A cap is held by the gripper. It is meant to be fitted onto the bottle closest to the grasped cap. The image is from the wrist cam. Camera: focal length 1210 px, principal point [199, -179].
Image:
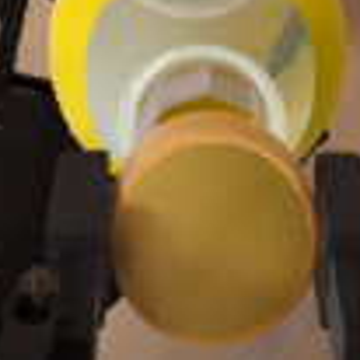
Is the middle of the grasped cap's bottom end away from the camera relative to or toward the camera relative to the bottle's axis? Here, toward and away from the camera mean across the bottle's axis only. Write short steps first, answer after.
Leading end at [210, 212], bottle at [204, 156]
Gap along the axis ≈ 27.9 mm
Pushed straight on, it lands at [205, 142]
Its miss has a component of 14.5 px toward the camera
Scale that way ≈ 5.33 px/mm
Offset = 14.5 / 5.33 = 2.7 mm
Answer: toward
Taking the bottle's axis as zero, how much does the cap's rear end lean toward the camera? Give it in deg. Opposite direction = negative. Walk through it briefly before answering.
Leading end at [210, 212]
10 mm back along its center line: [212, 228]
If it were straight, that would be at [212, 243]
The difference has a component of 13.7 px toward the camera
At about 6.39 px/mm, that's 13.7 / 6.39 = 2.1 mm
Its rear end leans asin(2.1 / 10) = 12° that way, so its leading end points away from the camera
Answer: 12
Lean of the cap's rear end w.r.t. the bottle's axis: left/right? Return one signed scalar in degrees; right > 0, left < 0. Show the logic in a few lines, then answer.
Leading end at [210, 212]
10 mm back along its center line: [212, 228]
If it were straight, that would be at [212, 243]
The difference has a component of 1.4 px right
At about 6.76 px/mm, that's 1.4 / 6.76 = 0.2 mm
Its rear end leans asin(0.2 / 10) = 1° that way, so its leading end points left
Answer: 1
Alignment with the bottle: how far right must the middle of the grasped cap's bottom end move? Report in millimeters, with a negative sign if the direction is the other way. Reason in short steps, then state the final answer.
Leading end at [210, 212], bottle at [204, 156]
Gap along the axis ≈ 27.9 mm
Pushed straight on, it lands at [205, 142]
Its miss has a component of 2.1 px right
Scale that way ≈ 5.59 px/mm
Offset = 2.1 / 5.59 = 0.4 mm
Answer: -0.4
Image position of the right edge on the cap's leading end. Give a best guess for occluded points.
[310, 205]
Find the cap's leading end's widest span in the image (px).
207 px
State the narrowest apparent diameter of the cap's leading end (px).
200 px
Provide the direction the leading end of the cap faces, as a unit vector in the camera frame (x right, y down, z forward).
[-0.03, 0.08, 1.00]
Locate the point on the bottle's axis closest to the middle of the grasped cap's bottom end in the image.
[208, 229]
